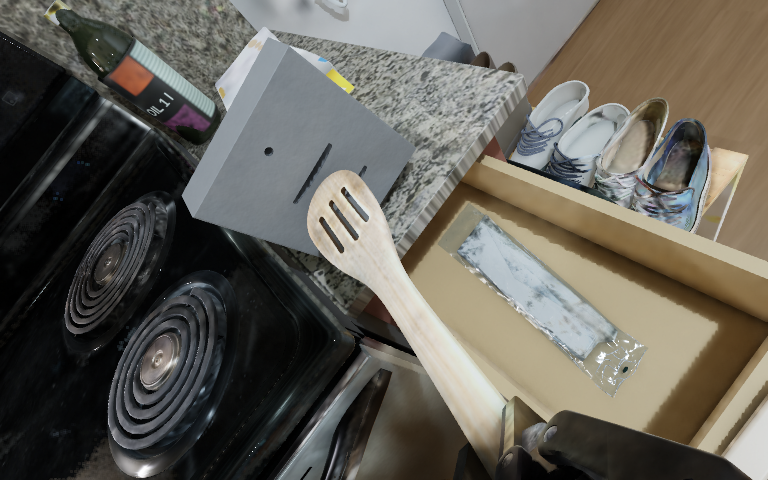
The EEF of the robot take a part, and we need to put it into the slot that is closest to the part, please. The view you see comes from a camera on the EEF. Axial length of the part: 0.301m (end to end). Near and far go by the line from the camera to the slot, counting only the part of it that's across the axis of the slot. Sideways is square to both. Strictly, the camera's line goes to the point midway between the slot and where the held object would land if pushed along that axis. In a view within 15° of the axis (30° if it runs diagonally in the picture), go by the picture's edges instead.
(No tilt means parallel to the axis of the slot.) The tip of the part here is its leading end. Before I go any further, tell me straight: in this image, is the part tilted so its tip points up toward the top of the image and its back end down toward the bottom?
Yes
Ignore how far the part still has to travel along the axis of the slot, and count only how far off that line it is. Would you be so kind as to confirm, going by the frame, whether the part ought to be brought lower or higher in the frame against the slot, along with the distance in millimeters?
Higher, 3.3 mm
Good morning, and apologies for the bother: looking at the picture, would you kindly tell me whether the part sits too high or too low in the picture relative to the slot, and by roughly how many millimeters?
Too low, by 3.3 mm
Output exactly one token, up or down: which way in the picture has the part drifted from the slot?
down
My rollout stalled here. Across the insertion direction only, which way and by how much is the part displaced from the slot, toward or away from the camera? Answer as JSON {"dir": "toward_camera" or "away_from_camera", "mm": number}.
{"dir": "toward_camera", "mm": 3.9}
